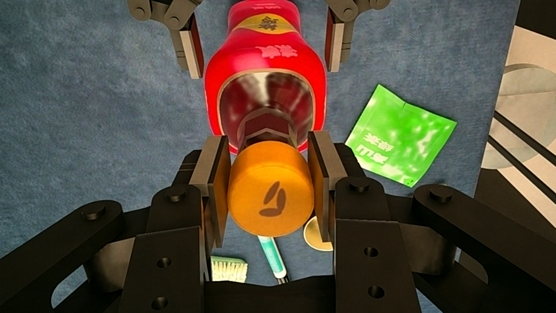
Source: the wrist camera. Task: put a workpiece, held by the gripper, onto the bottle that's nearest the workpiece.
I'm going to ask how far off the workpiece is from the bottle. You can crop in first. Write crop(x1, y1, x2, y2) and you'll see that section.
crop(220, 120, 340, 240)
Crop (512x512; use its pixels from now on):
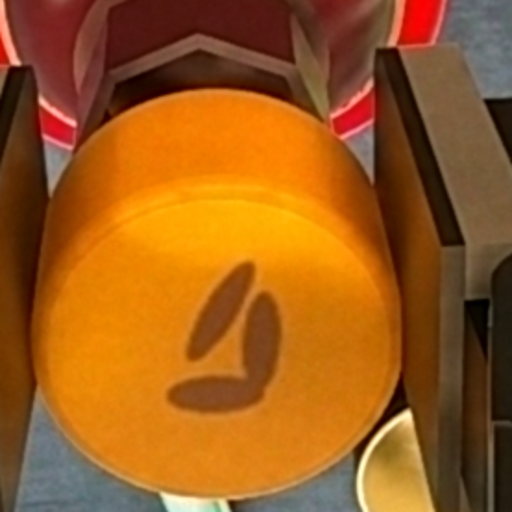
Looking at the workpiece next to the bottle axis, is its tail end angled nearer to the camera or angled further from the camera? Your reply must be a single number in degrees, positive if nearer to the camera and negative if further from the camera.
+6
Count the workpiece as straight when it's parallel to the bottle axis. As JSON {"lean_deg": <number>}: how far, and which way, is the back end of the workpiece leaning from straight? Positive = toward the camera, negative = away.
{"lean_deg": 6}
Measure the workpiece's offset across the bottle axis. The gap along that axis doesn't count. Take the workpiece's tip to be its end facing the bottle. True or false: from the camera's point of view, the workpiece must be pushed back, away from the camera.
False
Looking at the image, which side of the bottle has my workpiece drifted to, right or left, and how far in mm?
Right, 0.7 mm
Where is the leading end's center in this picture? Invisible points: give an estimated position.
(214, 245)
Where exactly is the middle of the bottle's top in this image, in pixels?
(204, 152)
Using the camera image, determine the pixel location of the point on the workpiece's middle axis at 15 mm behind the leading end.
(218, 334)
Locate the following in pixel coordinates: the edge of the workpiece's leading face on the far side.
(217, 389)
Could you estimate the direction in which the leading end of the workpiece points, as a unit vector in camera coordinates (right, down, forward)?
[-0.04, -0.43, 0.90]
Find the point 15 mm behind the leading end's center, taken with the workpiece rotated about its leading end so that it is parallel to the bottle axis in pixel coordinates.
(217, 350)
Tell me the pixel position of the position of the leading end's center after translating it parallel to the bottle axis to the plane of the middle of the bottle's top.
(211, 170)
